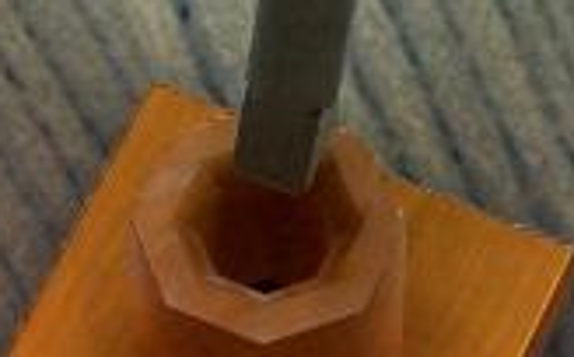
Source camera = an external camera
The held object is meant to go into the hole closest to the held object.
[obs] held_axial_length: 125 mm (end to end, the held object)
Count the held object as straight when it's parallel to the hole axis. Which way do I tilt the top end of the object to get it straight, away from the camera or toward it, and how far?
Toward the camera, 4.6 degrees

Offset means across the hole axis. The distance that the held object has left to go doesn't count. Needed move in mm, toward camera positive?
1.3 mm

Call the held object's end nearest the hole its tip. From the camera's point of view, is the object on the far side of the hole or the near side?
The far side

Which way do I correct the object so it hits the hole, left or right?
left

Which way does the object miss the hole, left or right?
right

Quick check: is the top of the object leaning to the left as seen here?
No.
